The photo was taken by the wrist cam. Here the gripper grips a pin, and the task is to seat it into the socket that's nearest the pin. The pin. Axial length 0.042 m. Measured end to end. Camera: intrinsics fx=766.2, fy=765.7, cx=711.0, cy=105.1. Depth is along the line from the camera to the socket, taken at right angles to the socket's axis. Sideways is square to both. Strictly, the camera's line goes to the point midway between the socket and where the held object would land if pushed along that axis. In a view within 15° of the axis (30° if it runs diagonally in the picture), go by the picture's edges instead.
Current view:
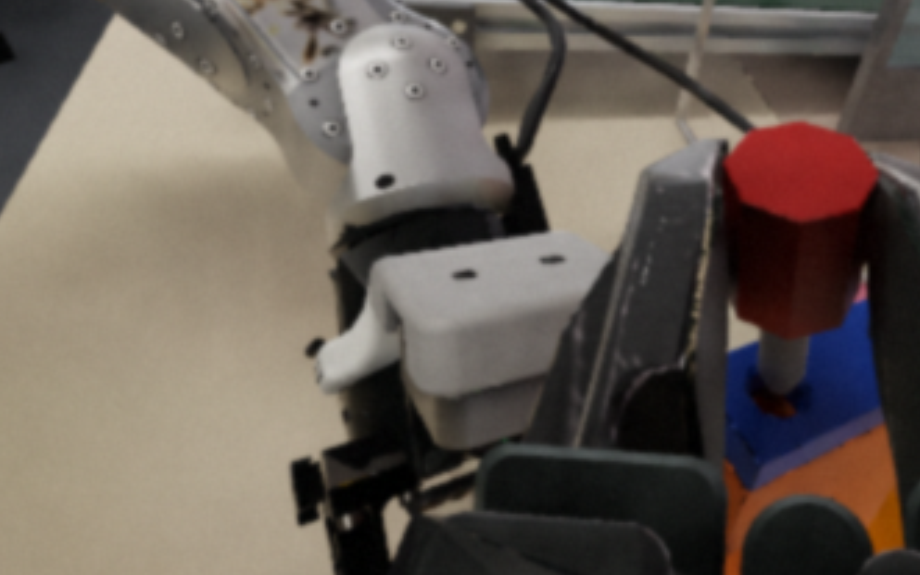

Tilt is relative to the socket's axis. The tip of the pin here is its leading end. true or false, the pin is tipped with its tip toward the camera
false
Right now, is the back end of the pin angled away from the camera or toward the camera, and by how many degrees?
Toward the camera, 8 degrees
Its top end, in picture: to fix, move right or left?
right
